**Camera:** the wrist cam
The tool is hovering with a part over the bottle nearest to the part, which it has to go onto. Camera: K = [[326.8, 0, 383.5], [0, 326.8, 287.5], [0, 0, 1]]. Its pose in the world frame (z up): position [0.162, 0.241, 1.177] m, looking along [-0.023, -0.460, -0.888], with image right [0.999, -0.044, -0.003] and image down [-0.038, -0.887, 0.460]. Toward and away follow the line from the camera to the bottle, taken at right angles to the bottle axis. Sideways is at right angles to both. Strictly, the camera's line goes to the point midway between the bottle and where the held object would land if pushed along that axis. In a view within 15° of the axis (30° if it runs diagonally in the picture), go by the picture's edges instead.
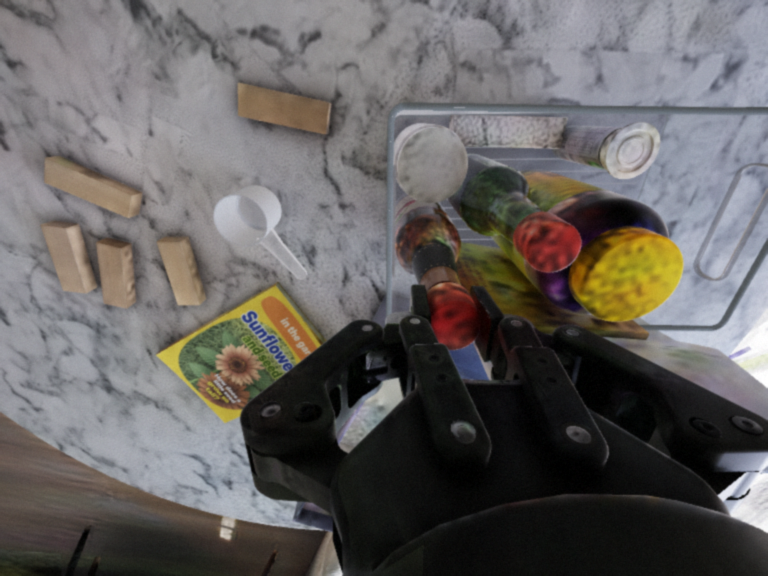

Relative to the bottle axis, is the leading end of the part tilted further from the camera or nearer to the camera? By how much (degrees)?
Further, 4°
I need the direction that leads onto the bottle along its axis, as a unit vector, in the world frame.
[0.00, 0.00, -1.00]
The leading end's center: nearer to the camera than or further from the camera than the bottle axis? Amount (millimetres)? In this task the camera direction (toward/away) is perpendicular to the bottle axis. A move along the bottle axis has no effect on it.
0 mm
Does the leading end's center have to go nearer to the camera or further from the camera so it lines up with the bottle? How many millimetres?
0 mm
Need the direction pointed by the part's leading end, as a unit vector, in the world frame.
[0.01, -0.07, -1.00]
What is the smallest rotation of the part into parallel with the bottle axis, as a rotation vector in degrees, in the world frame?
[4, 1, 0]
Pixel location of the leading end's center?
(446, 305)
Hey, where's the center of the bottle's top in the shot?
(444, 299)
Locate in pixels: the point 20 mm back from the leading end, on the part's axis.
(453, 325)
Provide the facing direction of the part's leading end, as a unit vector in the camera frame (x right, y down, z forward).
[0.02, -0.40, 0.92]
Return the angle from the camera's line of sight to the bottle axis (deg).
31°
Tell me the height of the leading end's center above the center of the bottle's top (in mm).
6 mm
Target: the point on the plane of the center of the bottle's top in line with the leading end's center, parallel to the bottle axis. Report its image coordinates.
(444, 299)
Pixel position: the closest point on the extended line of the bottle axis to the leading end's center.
(446, 305)
